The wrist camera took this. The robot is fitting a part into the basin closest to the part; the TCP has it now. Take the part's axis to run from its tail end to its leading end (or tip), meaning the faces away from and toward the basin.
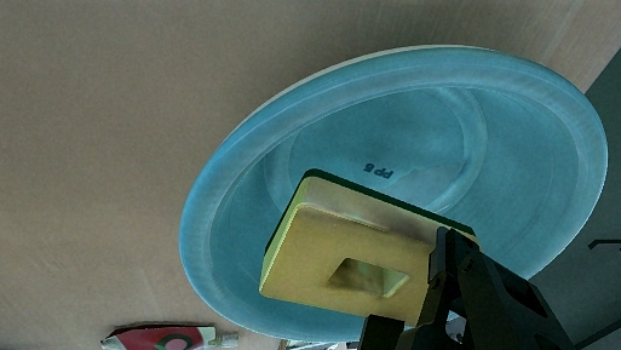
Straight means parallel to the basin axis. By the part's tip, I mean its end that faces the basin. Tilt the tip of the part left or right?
Left
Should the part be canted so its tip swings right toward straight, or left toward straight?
Left
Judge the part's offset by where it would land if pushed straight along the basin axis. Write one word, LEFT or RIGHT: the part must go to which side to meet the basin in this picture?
RIGHT
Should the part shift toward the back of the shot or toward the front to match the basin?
Toward the back
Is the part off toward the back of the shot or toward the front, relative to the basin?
Toward the front
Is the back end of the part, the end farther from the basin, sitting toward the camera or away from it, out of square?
Toward the camera
